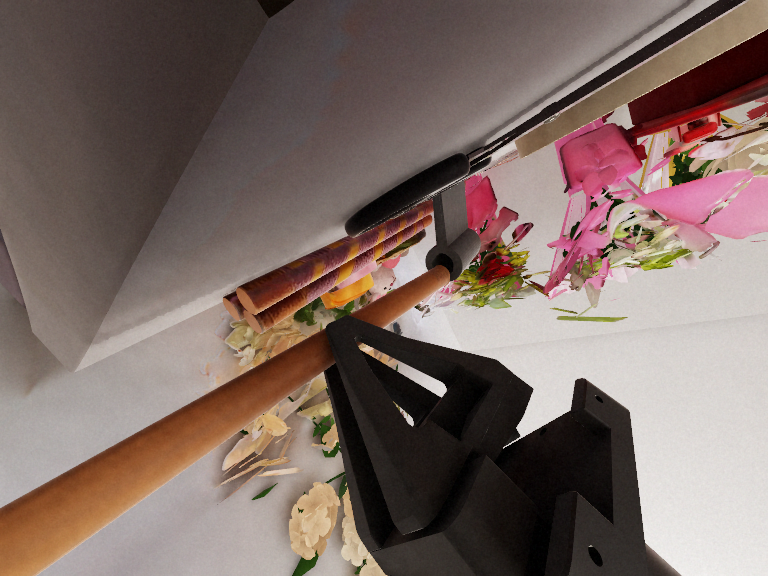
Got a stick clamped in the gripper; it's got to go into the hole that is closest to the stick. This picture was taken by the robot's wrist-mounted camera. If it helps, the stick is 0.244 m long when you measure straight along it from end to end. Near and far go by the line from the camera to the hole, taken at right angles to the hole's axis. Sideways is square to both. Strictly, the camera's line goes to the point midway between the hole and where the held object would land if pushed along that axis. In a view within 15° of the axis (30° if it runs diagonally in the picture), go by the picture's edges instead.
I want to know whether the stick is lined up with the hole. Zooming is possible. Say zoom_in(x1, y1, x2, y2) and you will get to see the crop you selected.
zoom_in(390, 230, 490, 330)
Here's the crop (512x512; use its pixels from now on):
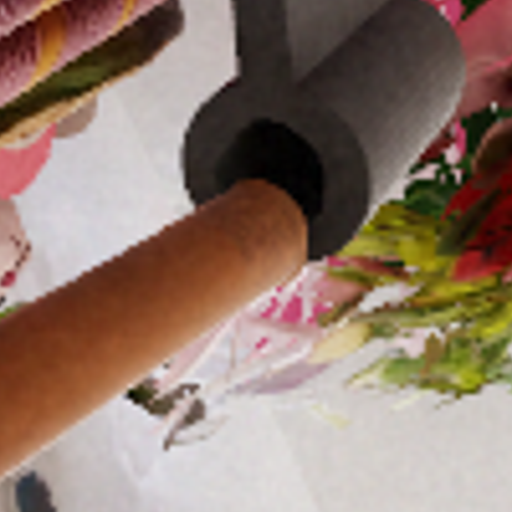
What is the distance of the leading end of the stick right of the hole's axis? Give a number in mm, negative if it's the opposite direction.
5.4
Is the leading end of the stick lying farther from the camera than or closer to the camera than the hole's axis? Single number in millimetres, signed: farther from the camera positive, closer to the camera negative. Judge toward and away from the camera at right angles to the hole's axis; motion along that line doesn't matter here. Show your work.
Leading end at (261, 233), hole at (271, 176)
Gap along the axis ≈ 8.7 mm
Pushed straight in, it lands at (280, 212)
Its miss has a component of 20.4 px farther from the camera
Scale that way ≈ 4.9 px/mm
Offset = 20.4 / 4.9 = 4.2 mm
=> 4.2
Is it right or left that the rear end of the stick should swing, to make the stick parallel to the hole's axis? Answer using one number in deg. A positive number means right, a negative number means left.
8
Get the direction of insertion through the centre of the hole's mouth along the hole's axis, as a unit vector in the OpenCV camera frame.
[0.56, -0.46, 0.69]
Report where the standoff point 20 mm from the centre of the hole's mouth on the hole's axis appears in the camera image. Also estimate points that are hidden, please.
(224, 224)
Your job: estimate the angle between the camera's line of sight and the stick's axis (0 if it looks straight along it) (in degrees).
31 deg
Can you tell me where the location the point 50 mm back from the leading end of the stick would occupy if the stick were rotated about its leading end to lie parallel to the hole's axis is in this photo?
(124, 380)
